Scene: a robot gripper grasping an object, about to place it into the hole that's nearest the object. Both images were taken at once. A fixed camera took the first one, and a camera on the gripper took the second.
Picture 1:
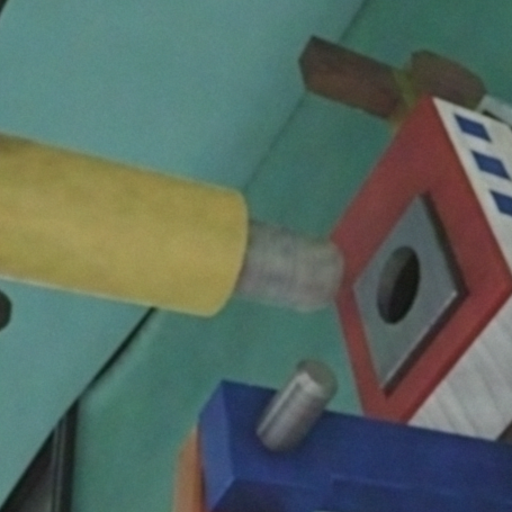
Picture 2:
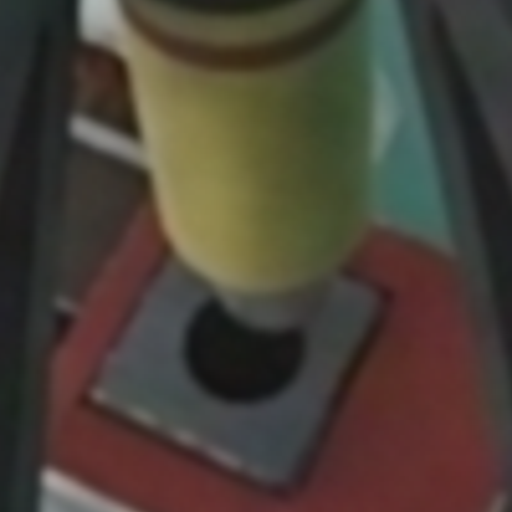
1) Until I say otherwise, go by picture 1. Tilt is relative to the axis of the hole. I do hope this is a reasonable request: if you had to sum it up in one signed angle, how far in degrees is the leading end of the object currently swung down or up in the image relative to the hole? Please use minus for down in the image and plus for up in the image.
+2°
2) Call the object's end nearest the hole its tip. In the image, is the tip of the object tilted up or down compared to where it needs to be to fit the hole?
up
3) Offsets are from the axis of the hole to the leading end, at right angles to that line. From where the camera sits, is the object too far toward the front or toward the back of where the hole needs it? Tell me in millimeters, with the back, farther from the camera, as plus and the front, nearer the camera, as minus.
+4.9 mm
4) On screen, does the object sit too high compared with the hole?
No
